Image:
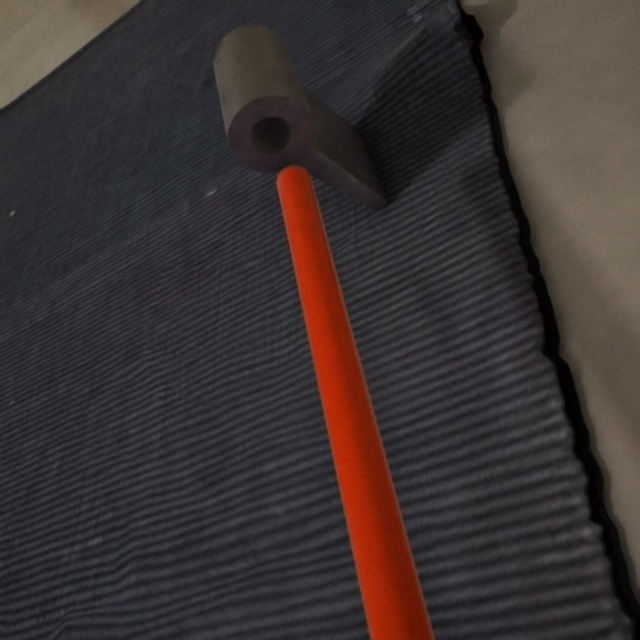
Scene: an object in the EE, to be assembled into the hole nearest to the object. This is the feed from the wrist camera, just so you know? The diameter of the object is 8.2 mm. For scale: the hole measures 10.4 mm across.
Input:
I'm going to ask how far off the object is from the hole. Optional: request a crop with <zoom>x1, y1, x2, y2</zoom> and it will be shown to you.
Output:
<zoom>180, 80, 390, 290</zoom>
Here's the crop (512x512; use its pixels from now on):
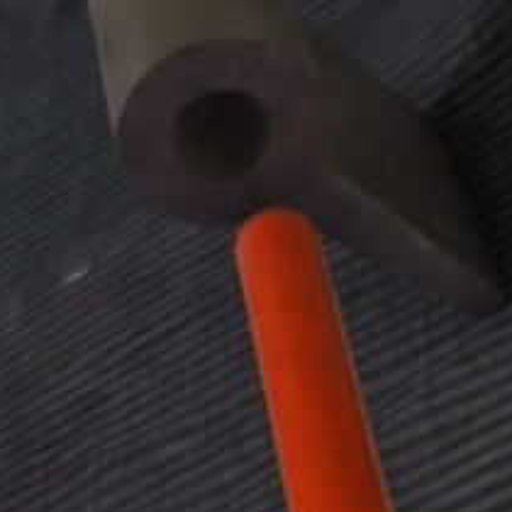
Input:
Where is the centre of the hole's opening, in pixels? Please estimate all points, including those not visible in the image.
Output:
(223, 136)
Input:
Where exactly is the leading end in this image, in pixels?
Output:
(277, 243)
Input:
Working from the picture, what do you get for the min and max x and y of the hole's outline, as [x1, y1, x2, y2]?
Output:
[171, 89, 273, 181]
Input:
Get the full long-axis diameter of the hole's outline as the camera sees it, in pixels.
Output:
104
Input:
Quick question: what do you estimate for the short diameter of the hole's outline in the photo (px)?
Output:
91
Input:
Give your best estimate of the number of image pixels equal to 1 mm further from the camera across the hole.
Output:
8.8
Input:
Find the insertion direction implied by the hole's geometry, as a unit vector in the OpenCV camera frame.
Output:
[-0.18, -0.69, 0.70]
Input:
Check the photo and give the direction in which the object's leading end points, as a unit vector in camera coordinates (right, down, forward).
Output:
[-0.16, -0.69, 0.71]
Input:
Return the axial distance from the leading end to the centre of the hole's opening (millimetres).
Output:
13.8
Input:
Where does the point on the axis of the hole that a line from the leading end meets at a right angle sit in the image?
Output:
(243, 211)
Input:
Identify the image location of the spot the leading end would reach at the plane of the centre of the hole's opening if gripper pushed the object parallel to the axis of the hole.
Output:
(255, 167)
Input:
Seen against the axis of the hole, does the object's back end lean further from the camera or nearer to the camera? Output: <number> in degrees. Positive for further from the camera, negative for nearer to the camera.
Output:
-1
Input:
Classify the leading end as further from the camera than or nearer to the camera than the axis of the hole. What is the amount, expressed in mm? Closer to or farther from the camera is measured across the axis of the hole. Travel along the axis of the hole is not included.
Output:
4.5 mm further
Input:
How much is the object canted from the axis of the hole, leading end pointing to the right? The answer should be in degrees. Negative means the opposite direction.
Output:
1
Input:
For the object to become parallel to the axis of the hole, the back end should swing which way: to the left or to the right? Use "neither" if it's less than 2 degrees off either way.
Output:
neither
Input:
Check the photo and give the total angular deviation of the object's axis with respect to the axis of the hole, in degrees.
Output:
2
